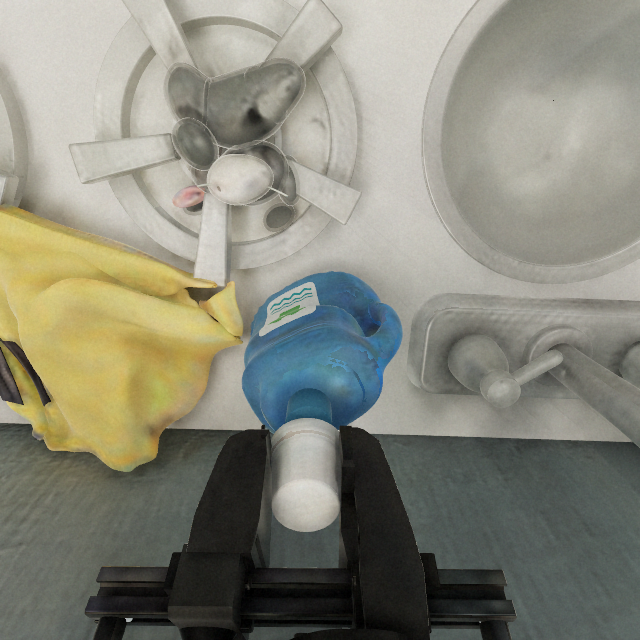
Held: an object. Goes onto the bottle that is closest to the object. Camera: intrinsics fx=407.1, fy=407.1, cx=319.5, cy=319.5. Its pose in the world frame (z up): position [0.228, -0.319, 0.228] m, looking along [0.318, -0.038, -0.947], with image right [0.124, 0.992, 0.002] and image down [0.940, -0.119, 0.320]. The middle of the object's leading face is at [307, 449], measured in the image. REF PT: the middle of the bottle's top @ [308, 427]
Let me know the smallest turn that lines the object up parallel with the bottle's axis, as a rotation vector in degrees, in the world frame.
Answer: [0, -3, 0]
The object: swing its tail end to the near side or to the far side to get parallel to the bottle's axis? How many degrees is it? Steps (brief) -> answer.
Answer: If it were straight, the object would be seen about 36° from end-on
It's seen about 39° from end-on
Its tail end leans 39 - 36 = 3° to the far side, so its leading end points to the near side
Answer: 3 degrees to the near side
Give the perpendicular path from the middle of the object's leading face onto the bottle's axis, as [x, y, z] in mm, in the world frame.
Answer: [-7.0, 1.2, 0.0]
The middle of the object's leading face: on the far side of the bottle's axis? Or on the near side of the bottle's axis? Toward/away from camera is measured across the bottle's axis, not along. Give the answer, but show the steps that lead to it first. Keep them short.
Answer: Leading end at [307, 449], bottle at [308, 427]
Gap along the axis ≈ 1.5 mm
Pushed straight on, it lands at [307, 446]
Its miss has a component of 18.7 px to the far side
Scale that way ≈ 2.62 px/mm
Offset = 18.7 / 2.62 = 7.1 mm
Answer: far side
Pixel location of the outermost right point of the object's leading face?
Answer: [345, 450]
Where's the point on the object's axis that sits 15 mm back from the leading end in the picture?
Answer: [306, 483]
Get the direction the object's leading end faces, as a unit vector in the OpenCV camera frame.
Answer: [-0.01, -0.37, 0.93]
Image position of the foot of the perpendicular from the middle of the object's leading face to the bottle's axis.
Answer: [308, 430]
